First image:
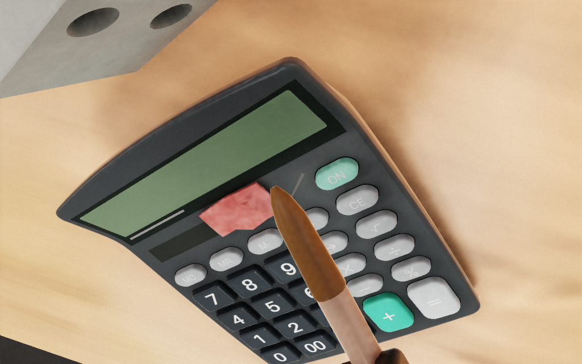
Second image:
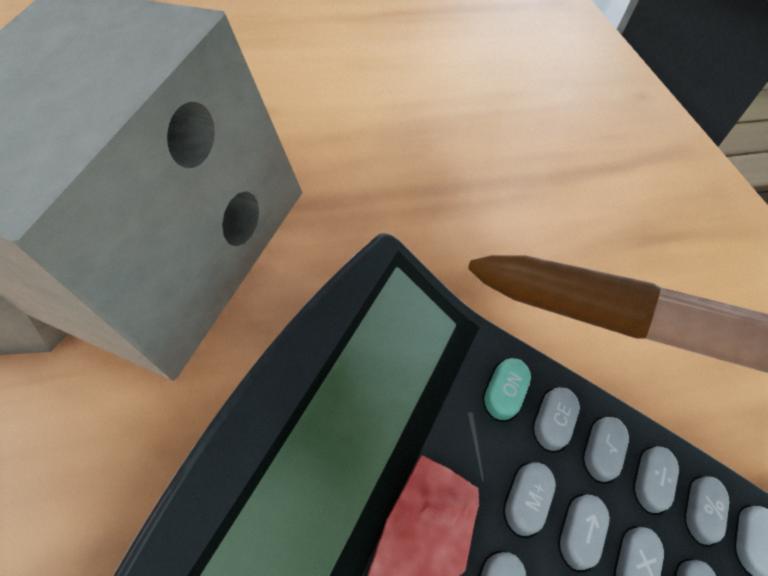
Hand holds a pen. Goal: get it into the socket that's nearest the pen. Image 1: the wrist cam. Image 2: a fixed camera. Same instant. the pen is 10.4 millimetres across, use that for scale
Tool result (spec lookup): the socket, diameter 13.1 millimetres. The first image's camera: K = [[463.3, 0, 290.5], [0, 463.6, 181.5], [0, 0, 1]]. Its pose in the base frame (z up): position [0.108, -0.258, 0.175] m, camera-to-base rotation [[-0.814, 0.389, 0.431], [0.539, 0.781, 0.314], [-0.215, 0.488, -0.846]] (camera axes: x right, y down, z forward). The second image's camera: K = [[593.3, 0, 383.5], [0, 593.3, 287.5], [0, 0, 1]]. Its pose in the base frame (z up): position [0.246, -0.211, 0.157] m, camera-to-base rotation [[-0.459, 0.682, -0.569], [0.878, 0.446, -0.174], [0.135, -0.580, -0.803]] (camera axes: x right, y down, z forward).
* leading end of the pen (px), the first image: (273, 187)
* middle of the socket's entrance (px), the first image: (171, 16)
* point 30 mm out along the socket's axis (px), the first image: (223, 113)
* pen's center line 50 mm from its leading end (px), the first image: (357, 339)
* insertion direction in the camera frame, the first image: [-0.47, -0.88, -0.09]
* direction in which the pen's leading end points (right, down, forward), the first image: [-0.48, -0.88, -0.07]
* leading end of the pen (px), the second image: (470, 264)
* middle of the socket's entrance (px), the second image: (241, 219)
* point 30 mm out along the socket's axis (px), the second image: (353, 253)
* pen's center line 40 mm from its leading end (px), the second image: (687, 322)
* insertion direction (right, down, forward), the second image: [-0.88, -0.28, 0.37]
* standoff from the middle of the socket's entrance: 54.7 mm
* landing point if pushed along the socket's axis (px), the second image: (249, 201)
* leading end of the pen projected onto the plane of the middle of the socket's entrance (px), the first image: (177, 8)
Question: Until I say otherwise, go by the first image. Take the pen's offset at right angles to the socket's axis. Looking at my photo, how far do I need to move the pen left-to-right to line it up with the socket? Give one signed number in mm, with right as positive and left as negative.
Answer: -2.7 mm
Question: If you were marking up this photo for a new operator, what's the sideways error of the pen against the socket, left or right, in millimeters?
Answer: Right, 2.7 mm
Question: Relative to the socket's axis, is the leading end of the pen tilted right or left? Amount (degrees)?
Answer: left, 1 deg
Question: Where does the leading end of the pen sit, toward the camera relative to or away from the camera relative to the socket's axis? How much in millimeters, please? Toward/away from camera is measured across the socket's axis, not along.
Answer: toward, 3.7 mm
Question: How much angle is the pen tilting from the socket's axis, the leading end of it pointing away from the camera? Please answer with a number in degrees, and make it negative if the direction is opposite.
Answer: 1
